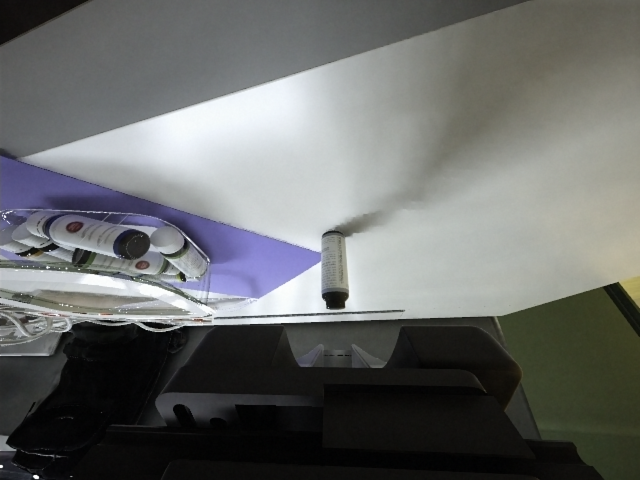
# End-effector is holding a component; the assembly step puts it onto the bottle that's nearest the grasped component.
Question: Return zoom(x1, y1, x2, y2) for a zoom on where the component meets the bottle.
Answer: zoom(300, 300, 400, 400)
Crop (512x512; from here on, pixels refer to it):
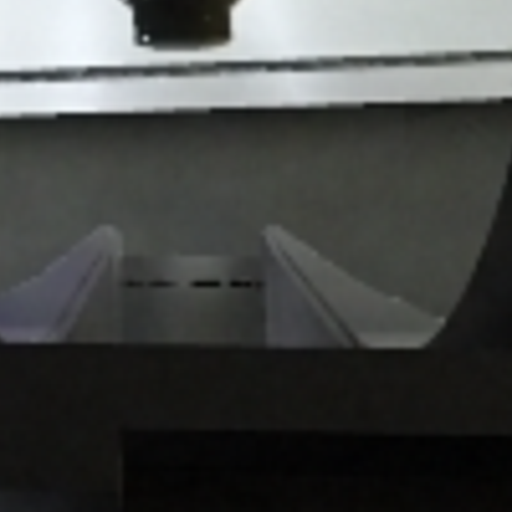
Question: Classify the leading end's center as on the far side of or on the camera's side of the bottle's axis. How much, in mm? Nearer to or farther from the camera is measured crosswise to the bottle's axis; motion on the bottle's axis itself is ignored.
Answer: Unclear from this view: probably between 6 mm to the camera's side and 12 mm to the far side. I'd look again from closer, or from another side.
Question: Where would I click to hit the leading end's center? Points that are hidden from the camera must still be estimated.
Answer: (191, 257)
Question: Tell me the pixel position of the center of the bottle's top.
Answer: (183, 41)
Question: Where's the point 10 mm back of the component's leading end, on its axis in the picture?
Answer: (193, 338)
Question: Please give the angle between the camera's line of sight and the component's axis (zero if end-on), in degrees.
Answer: 89°
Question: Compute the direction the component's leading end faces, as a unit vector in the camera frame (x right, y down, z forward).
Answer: [0.01, -0.86, 0.51]
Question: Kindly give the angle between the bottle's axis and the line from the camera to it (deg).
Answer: 79°
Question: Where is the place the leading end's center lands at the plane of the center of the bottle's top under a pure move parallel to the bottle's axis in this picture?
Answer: (183, 39)
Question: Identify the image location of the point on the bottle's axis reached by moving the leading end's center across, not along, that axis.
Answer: (191, 257)
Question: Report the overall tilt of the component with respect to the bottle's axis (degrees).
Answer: 1°
